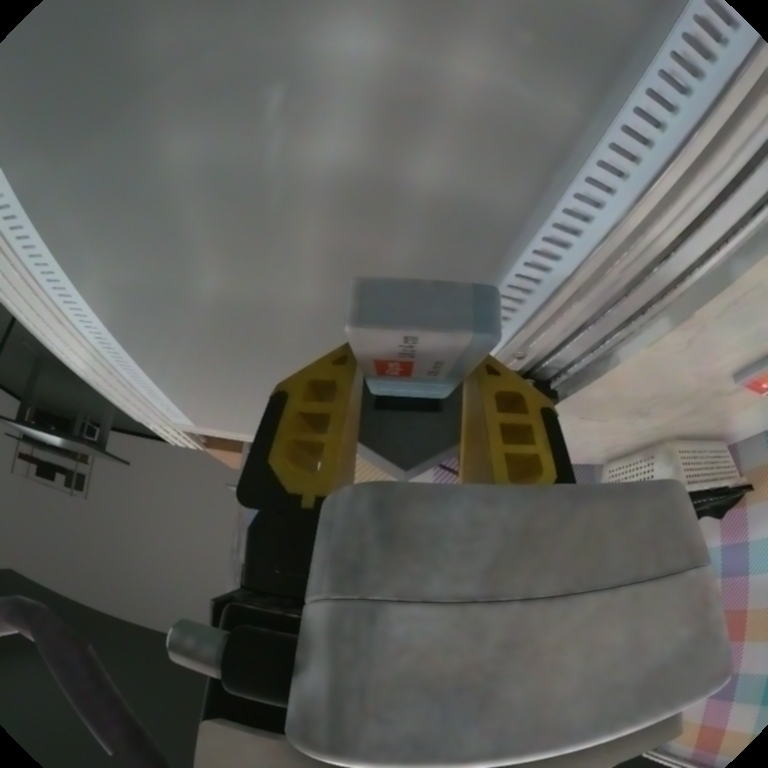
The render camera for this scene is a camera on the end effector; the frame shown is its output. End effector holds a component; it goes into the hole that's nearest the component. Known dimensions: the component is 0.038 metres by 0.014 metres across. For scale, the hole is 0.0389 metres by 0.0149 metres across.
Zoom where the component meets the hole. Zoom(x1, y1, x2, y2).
zoom(190, 130, 530, 470)
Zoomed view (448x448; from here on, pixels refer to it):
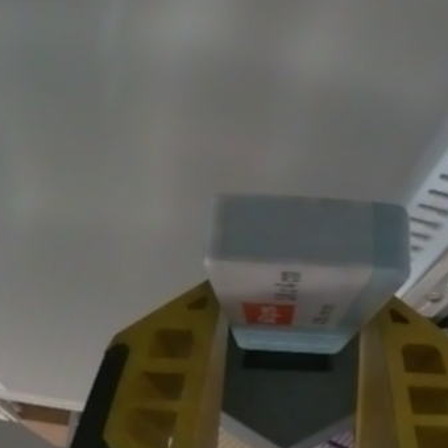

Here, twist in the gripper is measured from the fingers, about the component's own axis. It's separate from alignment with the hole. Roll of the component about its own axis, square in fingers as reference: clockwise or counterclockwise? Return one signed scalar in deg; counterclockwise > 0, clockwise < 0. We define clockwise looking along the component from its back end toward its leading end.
0

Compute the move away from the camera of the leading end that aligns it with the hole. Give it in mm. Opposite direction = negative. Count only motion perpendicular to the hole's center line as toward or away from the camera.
-0.3

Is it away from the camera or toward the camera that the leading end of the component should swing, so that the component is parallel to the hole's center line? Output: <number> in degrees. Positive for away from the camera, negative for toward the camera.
-14

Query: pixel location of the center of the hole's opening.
(287, 353)

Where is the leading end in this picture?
(289, 333)

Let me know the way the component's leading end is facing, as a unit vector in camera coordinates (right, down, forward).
[0.03, 0.18, 0.98]

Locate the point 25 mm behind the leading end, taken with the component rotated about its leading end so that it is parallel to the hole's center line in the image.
(292, 302)

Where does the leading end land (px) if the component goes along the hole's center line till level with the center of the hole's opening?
(286, 353)
